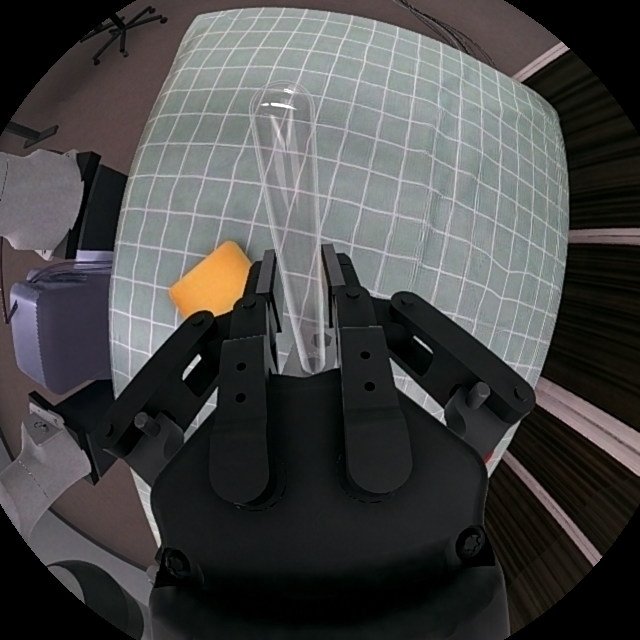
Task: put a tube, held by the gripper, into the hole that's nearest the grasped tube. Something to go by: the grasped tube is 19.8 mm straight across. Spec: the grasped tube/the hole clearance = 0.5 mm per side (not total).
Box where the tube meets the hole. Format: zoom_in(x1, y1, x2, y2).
zoom_in(270, 270, 380, 380)
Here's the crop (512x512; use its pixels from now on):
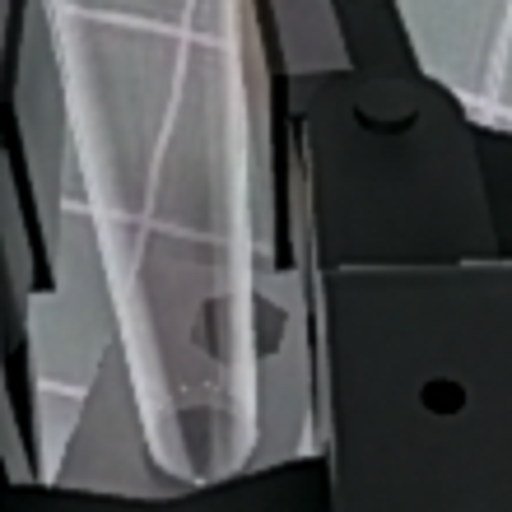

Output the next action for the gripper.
Swing the tube's tail end 13° further from the camera, pivoting on its leading end. Shift the tube 1.1 mm to the left and 1.1 mm nearer to the camera. Then slide it straight in.

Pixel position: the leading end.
[202, 432]

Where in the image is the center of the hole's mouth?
[198, 451]

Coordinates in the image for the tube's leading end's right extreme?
[256, 424]

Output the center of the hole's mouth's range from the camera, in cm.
21.8 cm

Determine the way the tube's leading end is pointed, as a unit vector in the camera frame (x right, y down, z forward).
[0.03, 0.54, 0.84]

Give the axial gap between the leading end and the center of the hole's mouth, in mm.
4.1 mm

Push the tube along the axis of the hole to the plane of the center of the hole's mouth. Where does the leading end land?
[204, 445]
